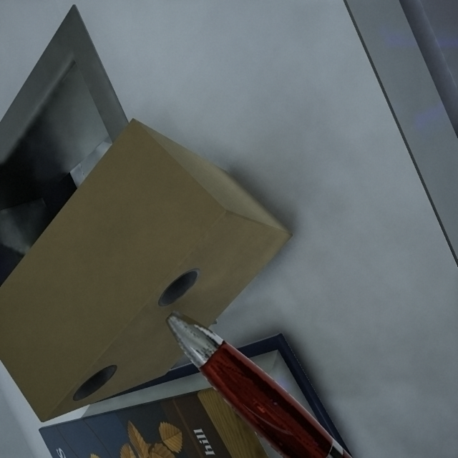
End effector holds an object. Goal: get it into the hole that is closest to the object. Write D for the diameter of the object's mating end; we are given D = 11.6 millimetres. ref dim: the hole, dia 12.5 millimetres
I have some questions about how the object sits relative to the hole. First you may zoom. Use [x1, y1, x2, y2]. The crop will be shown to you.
[40, 188, 310, 458]
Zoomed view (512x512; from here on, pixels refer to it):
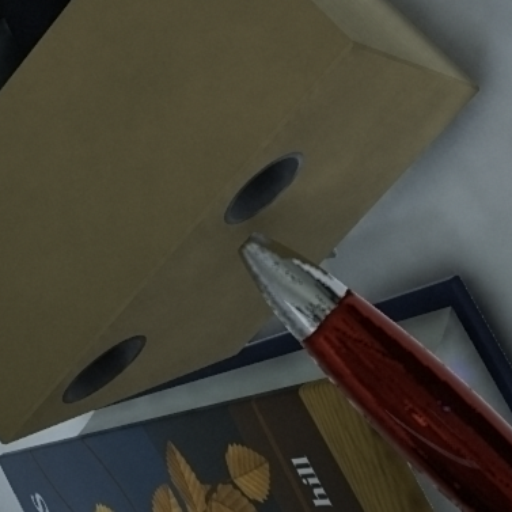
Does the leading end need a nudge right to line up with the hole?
Yes
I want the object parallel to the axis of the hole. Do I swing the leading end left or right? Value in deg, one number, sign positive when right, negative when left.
6
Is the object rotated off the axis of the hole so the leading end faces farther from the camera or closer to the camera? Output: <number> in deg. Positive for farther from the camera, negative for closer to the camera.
-16
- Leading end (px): (245, 240)
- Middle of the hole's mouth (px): (265, 188)
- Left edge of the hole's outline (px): (231, 218)
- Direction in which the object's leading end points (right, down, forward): [-0.73, -0.68, 0.05]
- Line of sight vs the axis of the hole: 72°
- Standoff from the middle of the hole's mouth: 3.7 mm
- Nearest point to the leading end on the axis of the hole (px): (281, 207)
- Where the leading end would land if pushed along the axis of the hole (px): (229, 221)
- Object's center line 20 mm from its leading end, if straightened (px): (338, 350)
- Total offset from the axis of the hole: 6.9 mm
